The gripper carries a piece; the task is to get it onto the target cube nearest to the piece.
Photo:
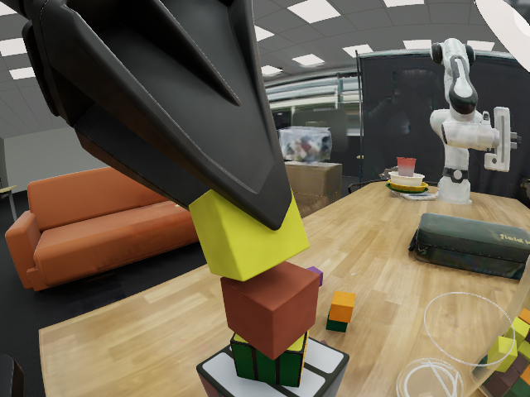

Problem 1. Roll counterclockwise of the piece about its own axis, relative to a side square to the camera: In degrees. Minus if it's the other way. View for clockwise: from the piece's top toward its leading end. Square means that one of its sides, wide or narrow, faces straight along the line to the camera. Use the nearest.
28

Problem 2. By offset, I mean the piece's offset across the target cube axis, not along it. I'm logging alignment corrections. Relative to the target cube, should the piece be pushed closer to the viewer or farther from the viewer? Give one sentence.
It should be pushed farther from the viewer.

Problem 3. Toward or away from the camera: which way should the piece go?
Away from the camera

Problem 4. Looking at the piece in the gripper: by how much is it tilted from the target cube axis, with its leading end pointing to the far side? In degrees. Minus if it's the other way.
-16

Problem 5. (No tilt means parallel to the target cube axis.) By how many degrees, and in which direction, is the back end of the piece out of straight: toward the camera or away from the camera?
16°, away from the camera

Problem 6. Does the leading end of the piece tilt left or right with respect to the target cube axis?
Right

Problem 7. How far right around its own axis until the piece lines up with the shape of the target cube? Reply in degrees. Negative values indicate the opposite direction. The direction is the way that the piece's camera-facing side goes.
9

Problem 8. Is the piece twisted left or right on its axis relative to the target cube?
Left
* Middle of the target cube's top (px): (270, 276)
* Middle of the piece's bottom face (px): (257, 262)
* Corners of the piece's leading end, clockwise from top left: (210, 273), (267, 249), (311, 247), (243, 282)
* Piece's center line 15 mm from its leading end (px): (243, 219)
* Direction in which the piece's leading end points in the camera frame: [0.31, 0.95, -0.03]
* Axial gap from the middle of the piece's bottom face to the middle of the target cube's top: 7.2 mm
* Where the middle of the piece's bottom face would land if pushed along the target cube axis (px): (258, 280)
